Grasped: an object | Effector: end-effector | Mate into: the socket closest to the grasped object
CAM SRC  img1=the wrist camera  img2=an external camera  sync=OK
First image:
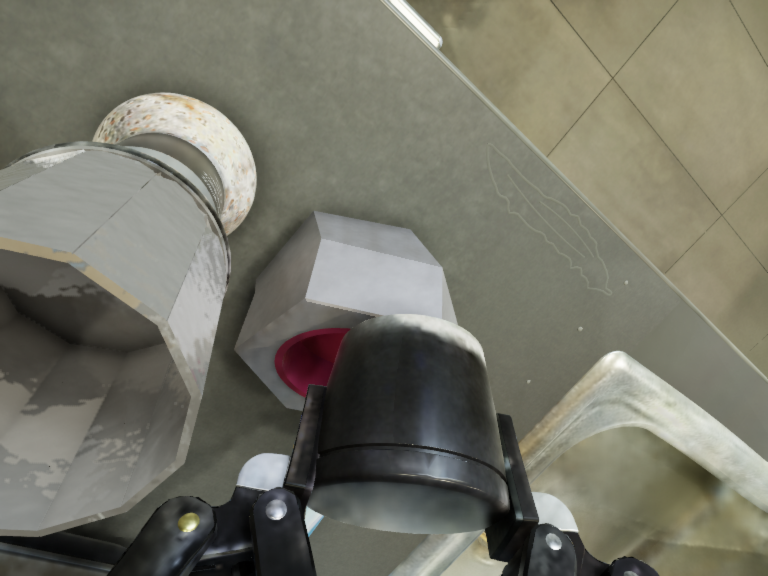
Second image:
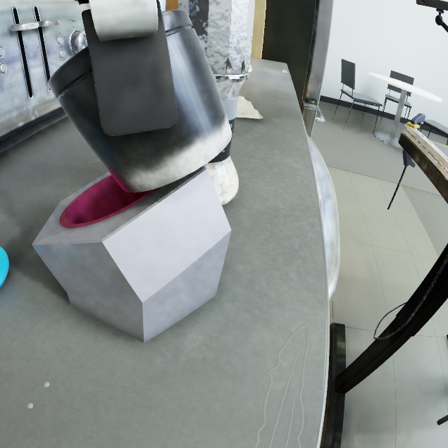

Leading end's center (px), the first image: (410, 353)
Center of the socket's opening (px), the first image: (352, 375)
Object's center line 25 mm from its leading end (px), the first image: (406, 421)
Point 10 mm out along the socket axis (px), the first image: (348, 397)
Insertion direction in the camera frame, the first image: [0.09, -0.74, 0.67]
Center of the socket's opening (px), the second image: (116, 188)
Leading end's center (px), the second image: (176, 158)
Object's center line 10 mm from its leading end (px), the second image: (164, 137)
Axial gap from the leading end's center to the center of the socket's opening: 6.1 mm
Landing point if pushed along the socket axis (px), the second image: (181, 171)
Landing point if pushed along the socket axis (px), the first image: (411, 339)

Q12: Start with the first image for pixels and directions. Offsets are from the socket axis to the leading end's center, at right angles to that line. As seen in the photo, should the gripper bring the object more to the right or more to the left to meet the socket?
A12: It should bring it more to the left.

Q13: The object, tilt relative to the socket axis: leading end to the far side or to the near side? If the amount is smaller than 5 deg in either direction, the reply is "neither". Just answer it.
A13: neither

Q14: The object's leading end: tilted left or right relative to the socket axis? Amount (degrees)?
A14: 0 deg

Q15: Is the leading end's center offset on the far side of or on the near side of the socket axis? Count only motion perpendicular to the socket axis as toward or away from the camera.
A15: Near side
